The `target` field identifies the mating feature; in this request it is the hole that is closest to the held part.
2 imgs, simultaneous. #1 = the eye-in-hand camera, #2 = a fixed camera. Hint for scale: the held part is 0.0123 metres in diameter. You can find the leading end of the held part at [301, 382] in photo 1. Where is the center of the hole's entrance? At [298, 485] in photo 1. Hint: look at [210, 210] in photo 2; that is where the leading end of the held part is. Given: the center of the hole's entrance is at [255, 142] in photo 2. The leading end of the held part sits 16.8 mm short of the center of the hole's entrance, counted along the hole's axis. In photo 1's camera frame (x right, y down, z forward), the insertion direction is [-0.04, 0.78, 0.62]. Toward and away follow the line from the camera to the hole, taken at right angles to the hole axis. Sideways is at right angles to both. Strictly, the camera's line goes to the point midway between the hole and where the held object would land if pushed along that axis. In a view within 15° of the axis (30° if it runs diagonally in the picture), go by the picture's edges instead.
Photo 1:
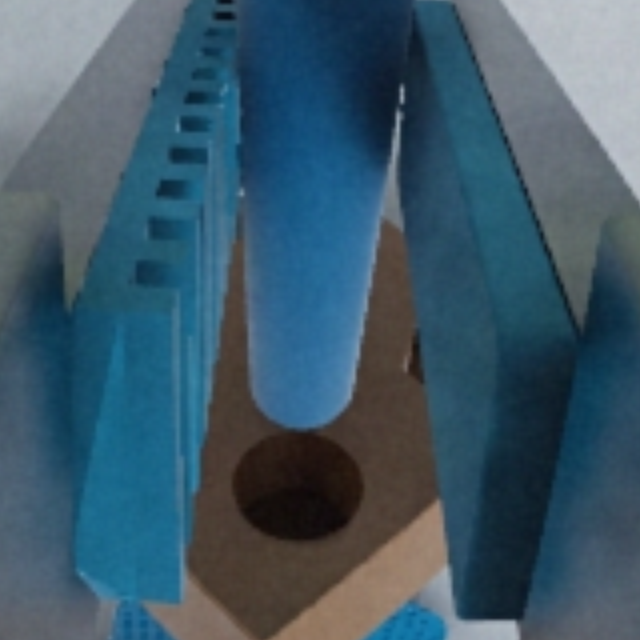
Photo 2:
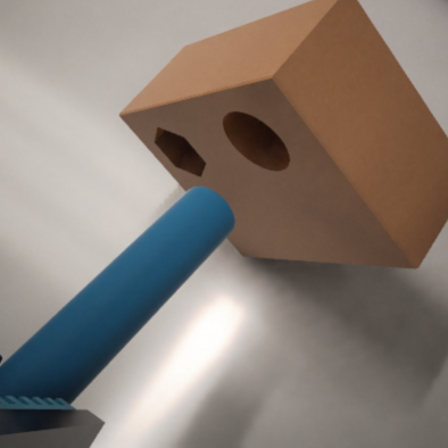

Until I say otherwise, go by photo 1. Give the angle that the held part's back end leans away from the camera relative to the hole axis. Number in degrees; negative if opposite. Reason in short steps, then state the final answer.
If it were straight, the held part would be seen about 37° from end-on
It's seen about 22° from end-on
Its back end leans 37 - 22 = 15° closer to the camera, so its leading end points farther from the camera
Answer: -15
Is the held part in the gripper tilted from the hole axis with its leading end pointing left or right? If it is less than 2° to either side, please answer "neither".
neither
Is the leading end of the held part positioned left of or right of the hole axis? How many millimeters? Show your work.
Leading end at [301, 382], hole at [298, 485]
Gap along the axis ≈ 16.8 mm
Pushed straight in, it lands at [296, 458]
Its miss has a component of 3.4 px left
Scale that way ≈ 7.73 px/mm
Offset = 3.4 / 7.73 = 0.4 mm
Answer: 0.4 mm left
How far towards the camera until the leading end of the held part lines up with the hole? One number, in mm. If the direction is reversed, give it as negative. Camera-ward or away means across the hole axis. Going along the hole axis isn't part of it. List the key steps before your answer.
Photo 1: leading end at [301, 382], hole at [298, 485]
Photo 2: leading end at [210, 210], hole at [255, 142]
Let g be the gap along the axis, d the offset away from photo 1's camera, and s the offset to the right in photo 1
s ≈ -0.4 mm
In photo 1 it looks 12.4 mm out along the axis: 0.53 g + 0.85 d = 12.4
In photo 2 it looks 16.6 mm out along the axis: 0.88 g + 0.45 d + 0.16 s = 16.6
Solving: g = 16.8 mm, d = 4.1 mm
Answer: 4.1
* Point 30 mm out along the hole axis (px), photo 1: [308, 339]
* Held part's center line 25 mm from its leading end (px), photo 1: [307, 289]
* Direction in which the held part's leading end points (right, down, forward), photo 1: [-0.02, 0.59, 0.81]
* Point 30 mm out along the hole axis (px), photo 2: [167, 248]
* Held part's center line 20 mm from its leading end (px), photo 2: [149, 272]
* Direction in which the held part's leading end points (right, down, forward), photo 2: [0.52, -0.54, 0.66]
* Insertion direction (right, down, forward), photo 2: [0.55, -0.70, 0.45]
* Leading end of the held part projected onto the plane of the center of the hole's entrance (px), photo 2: [256, 153]
